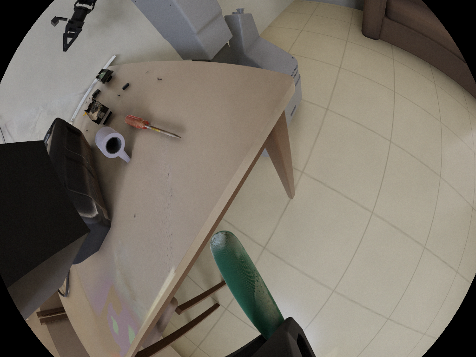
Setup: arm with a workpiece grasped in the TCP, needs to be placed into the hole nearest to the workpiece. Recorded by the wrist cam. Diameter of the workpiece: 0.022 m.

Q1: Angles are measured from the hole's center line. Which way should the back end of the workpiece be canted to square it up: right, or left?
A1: It should be canted right.

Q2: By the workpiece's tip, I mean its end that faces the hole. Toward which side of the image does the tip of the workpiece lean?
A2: Right

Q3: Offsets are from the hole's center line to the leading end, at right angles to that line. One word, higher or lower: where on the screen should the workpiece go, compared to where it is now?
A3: lower

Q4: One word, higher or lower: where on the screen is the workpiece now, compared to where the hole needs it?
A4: higher

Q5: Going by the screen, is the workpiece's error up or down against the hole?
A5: The error is up on the screen.

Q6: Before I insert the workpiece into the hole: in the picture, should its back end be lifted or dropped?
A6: Lifted

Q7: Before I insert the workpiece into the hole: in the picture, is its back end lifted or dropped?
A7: Dropped

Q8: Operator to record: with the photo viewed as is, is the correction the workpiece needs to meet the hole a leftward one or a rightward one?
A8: Rightward

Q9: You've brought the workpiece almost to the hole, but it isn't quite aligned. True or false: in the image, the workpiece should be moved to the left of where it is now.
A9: False
